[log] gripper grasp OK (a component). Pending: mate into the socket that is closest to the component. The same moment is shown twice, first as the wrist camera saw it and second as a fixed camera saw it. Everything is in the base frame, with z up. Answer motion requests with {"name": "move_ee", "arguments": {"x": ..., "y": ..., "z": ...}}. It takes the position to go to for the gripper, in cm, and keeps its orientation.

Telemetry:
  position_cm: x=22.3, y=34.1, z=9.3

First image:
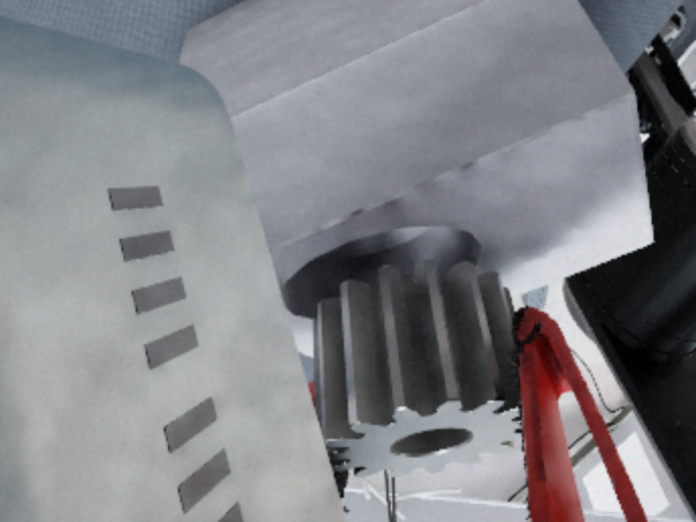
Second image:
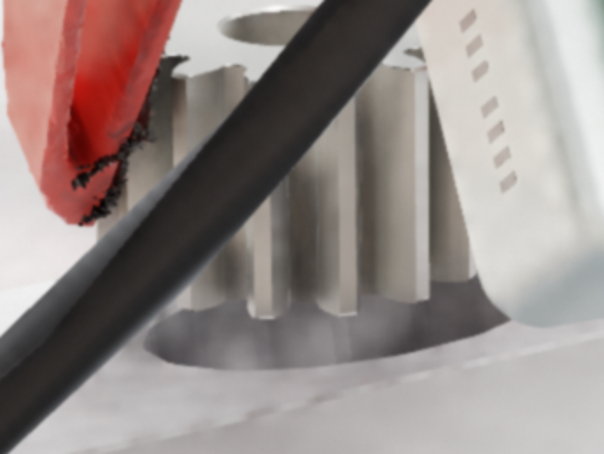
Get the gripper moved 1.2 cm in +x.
{"name": "move_ee", "arguments": {"x": 23.5, "y": 34.1, "z": 9.3}}
